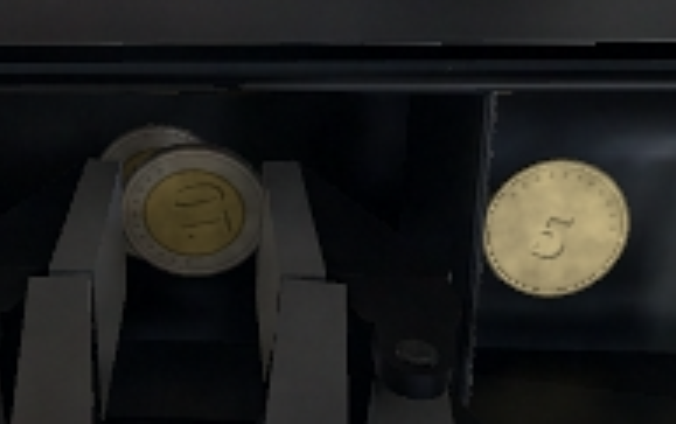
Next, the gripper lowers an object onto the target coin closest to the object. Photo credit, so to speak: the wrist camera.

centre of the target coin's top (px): x=158, y=195
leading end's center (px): x=194, y=209
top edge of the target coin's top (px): x=158, y=124
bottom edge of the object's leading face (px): x=193, y=270
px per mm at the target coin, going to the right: 5.2
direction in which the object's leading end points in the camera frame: [0.06, -0.52, 0.85]
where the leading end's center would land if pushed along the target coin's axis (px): x=195, y=197
